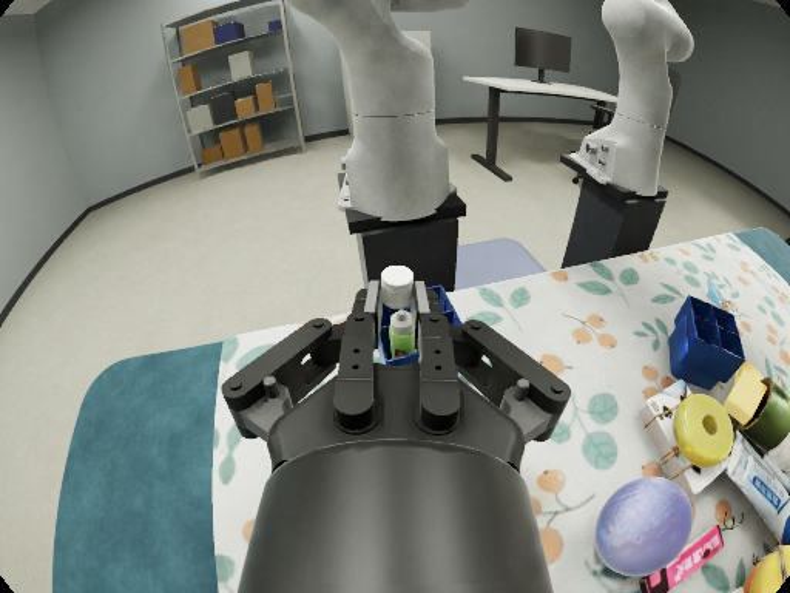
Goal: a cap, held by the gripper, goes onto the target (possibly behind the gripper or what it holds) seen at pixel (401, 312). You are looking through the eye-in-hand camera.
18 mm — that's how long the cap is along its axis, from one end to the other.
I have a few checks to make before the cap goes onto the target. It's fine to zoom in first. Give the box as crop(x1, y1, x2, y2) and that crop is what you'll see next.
crop(320, 200, 480, 360)
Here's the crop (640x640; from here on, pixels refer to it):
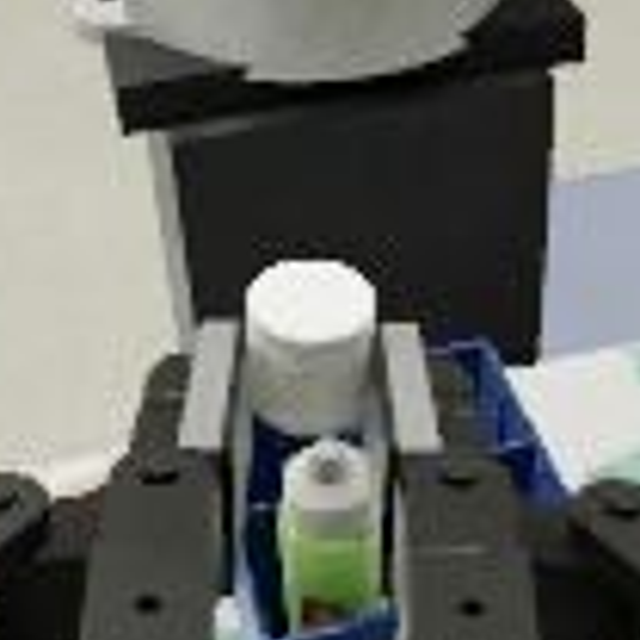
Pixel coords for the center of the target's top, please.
[327, 448]
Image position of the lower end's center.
[309, 394]
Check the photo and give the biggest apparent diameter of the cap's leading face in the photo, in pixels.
121 px
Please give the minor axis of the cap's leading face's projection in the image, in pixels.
84 px
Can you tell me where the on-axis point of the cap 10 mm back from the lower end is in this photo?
[310, 342]
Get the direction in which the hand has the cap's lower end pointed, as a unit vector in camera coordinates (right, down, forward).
[-0.01, 0.73, 0.69]
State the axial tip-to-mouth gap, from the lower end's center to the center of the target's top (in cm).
1.6 cm
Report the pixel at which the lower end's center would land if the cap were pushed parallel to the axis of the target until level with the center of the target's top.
[315, 471]
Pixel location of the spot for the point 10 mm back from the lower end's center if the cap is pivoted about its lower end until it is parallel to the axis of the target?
[305, 341]
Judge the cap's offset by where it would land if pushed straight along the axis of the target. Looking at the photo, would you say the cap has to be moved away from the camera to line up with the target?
Yes
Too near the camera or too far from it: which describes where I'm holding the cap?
Too near the camera.
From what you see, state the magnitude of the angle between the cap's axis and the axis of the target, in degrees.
4 degrees
